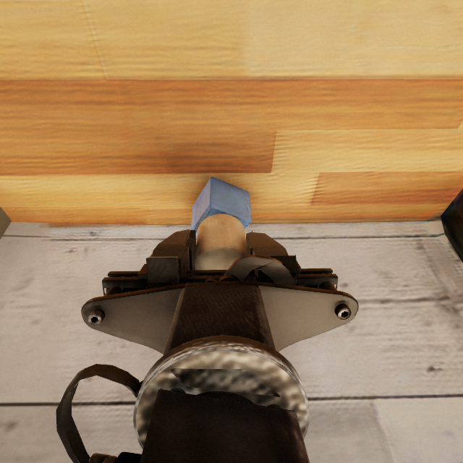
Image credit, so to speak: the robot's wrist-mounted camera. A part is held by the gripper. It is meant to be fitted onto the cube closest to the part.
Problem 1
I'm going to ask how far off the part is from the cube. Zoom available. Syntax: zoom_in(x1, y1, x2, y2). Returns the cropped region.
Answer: zoom_in(160, 160, 300, 300)
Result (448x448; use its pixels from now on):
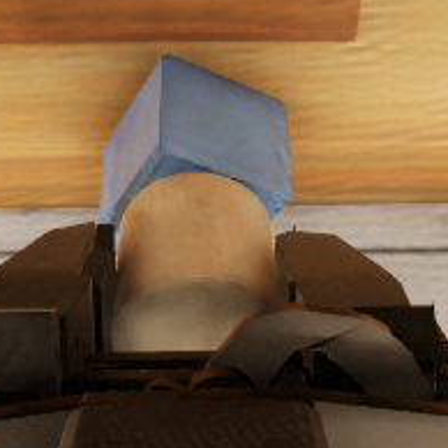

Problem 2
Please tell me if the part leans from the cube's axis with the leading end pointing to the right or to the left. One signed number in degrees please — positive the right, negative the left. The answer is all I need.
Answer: -0.4

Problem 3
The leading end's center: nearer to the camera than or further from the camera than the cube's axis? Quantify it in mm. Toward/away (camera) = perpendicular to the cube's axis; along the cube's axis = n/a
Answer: 4.8 mm nearer

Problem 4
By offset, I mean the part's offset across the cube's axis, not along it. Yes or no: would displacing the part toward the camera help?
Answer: No

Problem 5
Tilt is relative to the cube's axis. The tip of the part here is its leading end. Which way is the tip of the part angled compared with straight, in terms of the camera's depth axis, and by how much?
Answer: Away from the camera, 11.5°

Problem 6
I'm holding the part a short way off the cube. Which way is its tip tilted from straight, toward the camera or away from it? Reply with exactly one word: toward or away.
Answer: away

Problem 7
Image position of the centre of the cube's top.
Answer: (194, 219)

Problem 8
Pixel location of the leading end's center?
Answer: (195, 231)

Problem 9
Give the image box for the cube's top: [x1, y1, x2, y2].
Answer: [98, 149, 295, 279]

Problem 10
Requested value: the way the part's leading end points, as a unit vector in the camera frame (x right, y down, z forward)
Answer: [-0.03, -0.61, 0.79]

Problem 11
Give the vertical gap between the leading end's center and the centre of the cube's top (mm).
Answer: 7.1

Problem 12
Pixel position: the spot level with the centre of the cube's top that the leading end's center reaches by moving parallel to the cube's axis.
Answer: (195, 203)

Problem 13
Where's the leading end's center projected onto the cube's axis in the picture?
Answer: (194, 247)
